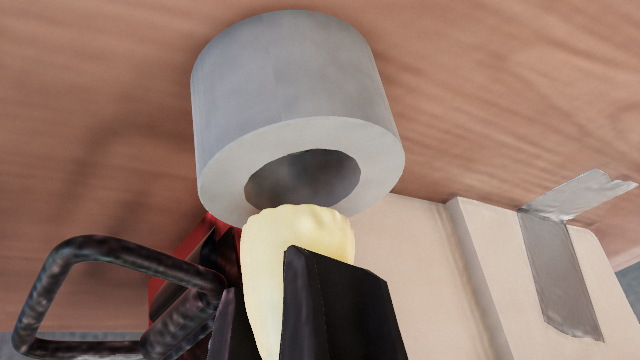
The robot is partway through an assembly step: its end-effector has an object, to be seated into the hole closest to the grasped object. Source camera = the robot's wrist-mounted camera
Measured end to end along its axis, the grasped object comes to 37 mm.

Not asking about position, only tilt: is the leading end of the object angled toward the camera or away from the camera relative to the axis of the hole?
away

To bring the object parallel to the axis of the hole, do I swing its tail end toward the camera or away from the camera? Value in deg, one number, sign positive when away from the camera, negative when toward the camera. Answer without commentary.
2

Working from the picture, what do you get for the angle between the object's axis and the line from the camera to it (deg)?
63°

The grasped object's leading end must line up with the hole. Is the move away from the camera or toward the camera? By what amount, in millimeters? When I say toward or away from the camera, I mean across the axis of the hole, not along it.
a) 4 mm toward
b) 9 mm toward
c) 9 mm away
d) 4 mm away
b

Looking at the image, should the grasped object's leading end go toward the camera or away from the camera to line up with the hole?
toward

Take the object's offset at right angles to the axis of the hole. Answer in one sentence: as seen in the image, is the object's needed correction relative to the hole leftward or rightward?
Its needed correction is rightward.

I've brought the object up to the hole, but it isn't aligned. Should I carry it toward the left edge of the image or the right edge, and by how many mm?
The right edge, 4 mm

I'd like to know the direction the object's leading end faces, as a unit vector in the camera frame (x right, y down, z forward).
[0.01, -0.84, 0.54]

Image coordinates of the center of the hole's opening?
[304, 184]

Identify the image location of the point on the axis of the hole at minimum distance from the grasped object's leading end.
[309, 212]

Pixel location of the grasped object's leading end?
[299, 229]

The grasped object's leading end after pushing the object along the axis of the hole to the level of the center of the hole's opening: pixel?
[294, 202]
